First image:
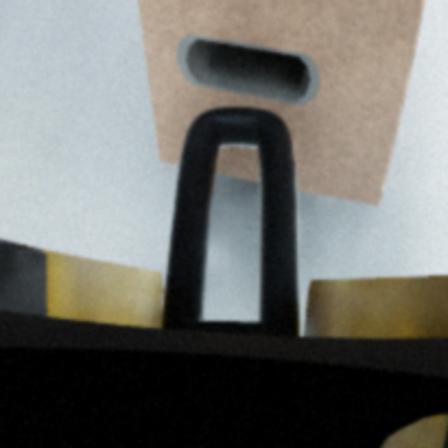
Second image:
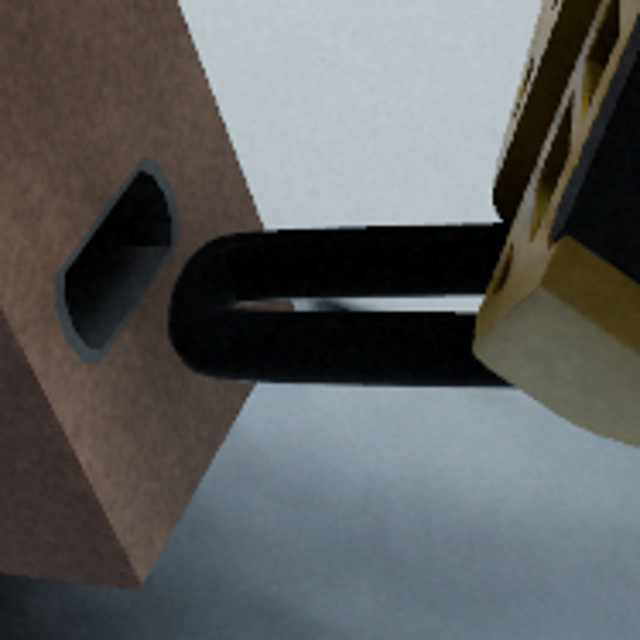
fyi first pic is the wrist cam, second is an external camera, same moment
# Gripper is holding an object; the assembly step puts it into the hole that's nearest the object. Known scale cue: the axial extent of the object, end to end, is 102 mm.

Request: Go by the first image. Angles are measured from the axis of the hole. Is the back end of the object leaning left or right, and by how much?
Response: Right, 15°

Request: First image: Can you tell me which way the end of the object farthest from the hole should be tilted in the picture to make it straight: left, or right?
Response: Left

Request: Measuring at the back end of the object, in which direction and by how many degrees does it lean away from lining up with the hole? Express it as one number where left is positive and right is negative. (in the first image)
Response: -15°

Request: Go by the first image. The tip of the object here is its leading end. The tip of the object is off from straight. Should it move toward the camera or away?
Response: away

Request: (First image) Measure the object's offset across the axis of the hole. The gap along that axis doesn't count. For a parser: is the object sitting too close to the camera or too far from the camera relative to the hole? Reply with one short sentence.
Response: It is too far from the camera.

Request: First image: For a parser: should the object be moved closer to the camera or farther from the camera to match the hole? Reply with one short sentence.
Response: It should be moved closer to the camera.

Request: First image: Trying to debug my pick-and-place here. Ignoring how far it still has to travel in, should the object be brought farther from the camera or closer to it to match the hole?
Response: Closer
